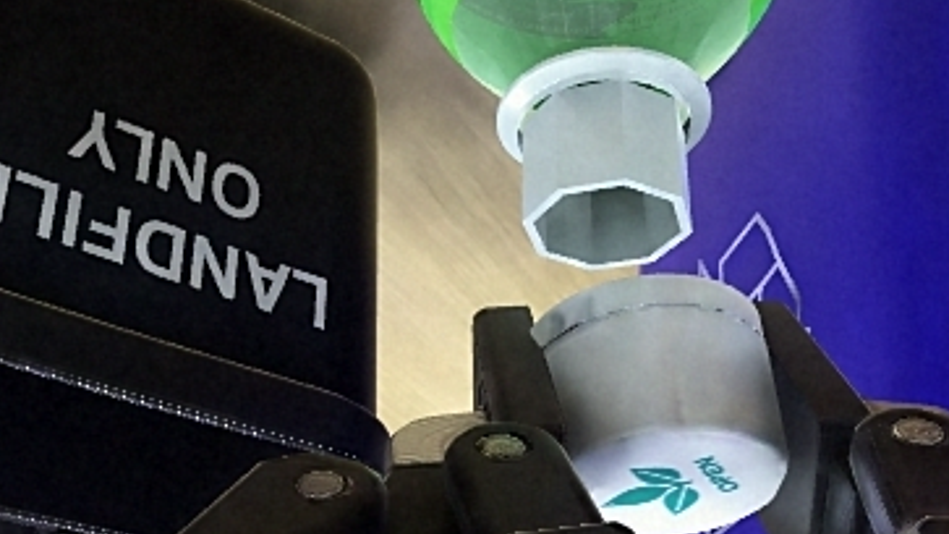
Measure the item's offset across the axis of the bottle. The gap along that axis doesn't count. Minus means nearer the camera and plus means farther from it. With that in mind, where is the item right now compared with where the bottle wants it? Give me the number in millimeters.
-13.1 mm

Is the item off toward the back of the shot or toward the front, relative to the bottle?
Toward the front

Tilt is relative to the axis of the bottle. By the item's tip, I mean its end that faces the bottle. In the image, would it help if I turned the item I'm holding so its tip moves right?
Yes

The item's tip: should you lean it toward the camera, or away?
toward

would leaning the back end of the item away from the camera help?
yes

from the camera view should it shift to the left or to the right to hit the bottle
to the left
